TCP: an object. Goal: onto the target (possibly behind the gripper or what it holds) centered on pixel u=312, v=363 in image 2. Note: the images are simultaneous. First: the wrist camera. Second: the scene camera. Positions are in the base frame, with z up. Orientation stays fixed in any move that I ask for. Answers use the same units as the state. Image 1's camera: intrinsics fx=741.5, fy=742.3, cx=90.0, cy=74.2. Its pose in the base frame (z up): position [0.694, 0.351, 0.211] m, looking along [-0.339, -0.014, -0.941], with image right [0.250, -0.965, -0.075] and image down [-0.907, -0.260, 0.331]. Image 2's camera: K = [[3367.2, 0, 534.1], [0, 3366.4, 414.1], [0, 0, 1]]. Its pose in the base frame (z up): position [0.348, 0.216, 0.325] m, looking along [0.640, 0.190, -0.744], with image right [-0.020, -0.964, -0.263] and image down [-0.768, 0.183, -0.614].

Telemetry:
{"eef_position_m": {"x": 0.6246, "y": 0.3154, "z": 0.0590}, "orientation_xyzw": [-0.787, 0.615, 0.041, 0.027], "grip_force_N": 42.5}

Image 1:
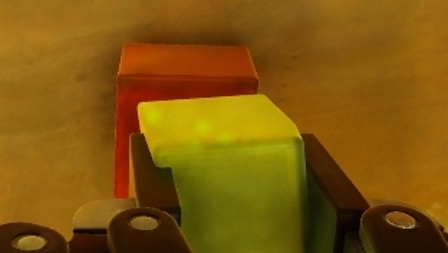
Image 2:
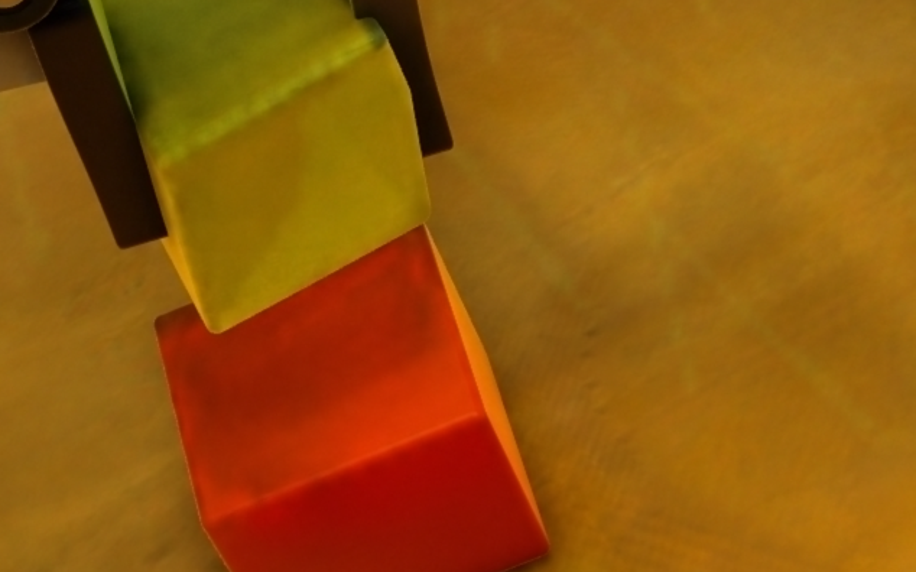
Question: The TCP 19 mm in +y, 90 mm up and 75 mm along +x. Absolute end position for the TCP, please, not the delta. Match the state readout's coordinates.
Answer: {"x": 0.6996, "y": 0.3344, "z": 0.1490}
